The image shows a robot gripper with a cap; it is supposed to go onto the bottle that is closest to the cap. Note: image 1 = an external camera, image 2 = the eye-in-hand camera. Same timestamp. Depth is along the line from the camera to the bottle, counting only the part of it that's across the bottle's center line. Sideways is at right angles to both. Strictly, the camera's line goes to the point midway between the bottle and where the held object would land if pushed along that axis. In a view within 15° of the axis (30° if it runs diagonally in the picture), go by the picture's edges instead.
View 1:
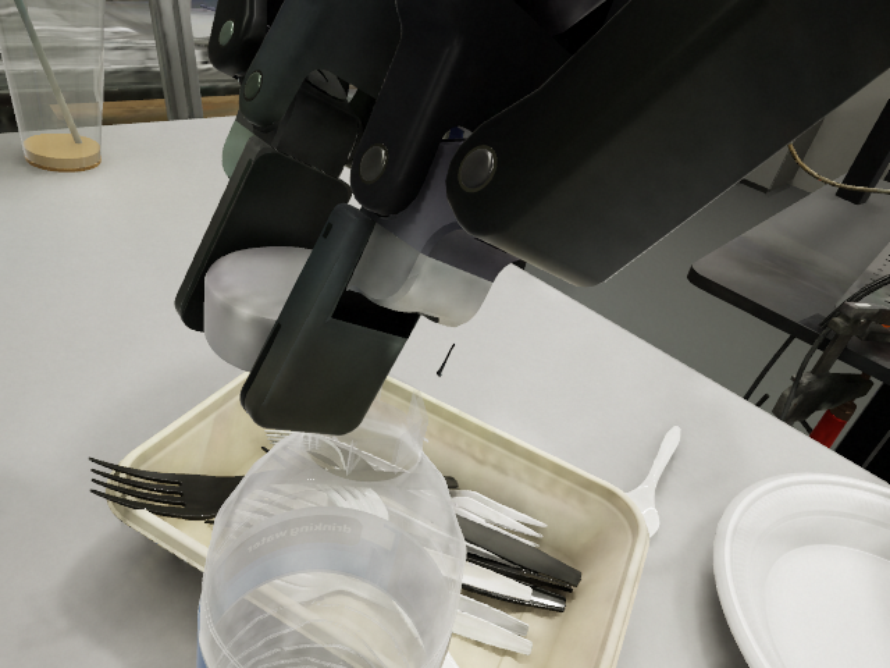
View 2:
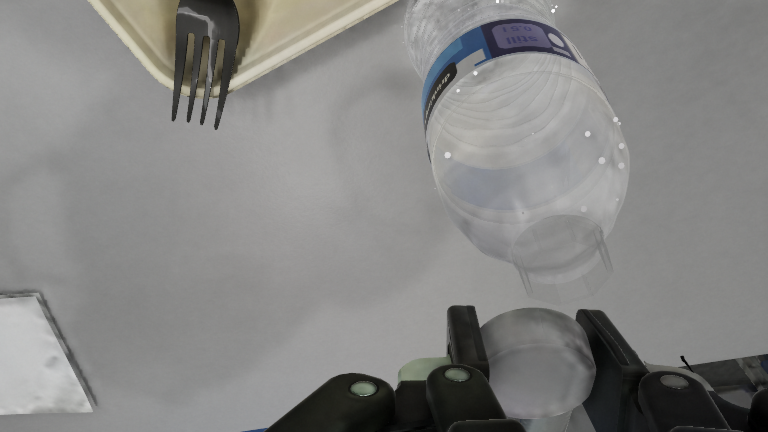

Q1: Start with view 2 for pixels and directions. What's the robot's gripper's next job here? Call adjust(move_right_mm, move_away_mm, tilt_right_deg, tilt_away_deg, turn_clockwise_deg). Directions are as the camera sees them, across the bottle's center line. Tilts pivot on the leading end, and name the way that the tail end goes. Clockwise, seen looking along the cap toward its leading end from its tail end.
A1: adjust(14.7, -9.2, 3, 2, 0)
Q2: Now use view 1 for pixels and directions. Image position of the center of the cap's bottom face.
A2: (287, 336)
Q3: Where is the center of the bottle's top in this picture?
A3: (369, 403)
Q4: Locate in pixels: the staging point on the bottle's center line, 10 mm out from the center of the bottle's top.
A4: (377, 363)
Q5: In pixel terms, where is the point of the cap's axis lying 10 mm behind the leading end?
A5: (291, 288)
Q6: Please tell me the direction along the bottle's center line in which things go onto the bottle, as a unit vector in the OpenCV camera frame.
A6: [-0.21, 0.82, 0.54]
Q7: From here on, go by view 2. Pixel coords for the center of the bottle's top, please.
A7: (566, 273)
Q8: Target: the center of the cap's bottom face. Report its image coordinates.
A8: (527, 346)
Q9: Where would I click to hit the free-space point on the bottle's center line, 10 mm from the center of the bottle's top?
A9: (576, 301)
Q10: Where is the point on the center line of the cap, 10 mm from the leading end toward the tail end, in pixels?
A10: (533, 377)
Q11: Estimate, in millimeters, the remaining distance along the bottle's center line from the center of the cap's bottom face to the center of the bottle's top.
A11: 12.3 mm
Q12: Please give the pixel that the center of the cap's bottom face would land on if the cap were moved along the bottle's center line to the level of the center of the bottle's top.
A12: (518, 310)
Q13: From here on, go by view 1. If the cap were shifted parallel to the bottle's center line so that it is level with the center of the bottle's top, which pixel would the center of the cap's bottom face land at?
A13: (282, 387)
